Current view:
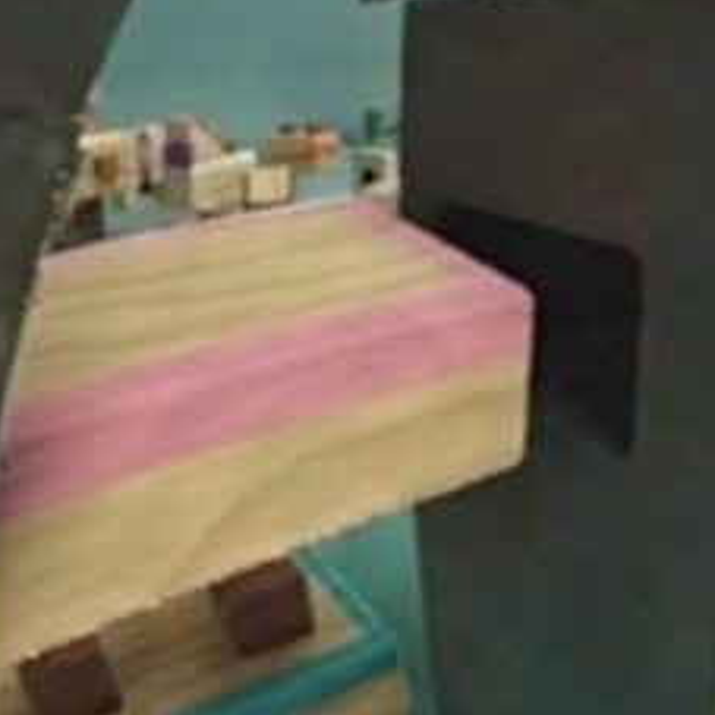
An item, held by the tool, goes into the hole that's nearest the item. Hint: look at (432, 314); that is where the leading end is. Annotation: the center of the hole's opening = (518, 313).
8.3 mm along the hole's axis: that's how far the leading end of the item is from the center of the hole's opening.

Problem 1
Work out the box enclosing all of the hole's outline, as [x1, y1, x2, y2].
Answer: [429, 196, 645, 462]

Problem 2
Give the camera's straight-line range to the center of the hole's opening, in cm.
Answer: 8.3 cm

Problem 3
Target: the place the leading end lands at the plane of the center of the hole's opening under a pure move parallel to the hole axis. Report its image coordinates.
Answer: (506, 299)

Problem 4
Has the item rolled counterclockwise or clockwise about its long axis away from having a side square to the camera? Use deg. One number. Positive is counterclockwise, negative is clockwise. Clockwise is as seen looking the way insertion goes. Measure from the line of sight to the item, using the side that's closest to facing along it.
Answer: -27

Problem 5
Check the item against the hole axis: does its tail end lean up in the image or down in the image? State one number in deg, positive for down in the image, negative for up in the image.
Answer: 2

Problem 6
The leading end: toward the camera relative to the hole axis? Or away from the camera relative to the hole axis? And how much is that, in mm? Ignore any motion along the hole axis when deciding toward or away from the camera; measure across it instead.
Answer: Away, 2 mm

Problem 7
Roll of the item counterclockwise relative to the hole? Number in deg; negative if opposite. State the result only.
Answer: -7

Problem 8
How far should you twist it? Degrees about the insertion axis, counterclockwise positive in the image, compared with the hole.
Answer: +7

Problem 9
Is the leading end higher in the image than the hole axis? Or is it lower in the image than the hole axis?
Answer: Higher

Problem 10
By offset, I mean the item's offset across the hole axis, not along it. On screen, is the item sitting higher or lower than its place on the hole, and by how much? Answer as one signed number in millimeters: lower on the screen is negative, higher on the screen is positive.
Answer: +2 mm
